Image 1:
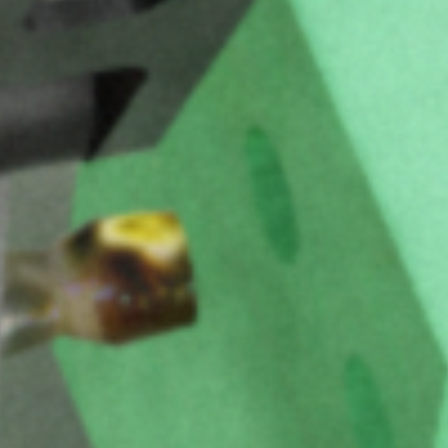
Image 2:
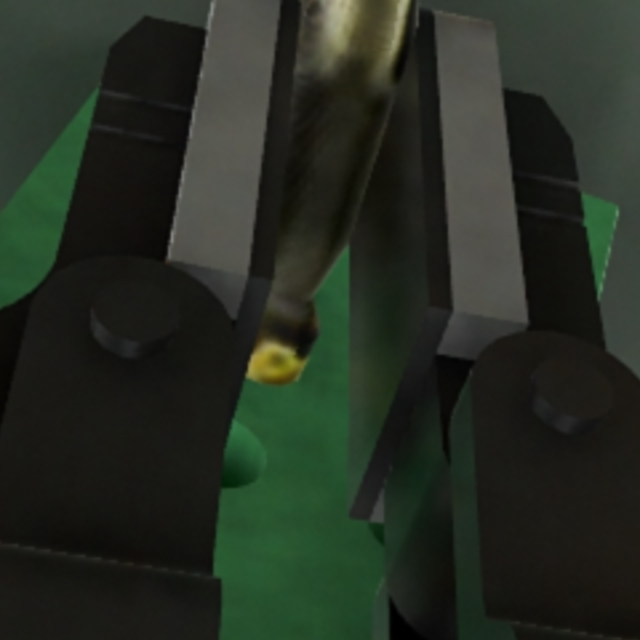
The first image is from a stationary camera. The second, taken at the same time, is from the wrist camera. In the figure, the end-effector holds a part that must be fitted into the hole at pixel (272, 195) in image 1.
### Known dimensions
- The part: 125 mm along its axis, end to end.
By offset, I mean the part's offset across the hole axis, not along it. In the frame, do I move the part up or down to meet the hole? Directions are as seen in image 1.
up
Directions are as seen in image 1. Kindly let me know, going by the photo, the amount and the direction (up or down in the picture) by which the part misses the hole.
Down, 3.6 mm
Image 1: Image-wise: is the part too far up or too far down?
Too far down
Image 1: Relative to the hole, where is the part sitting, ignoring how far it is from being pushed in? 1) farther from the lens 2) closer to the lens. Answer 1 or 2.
1
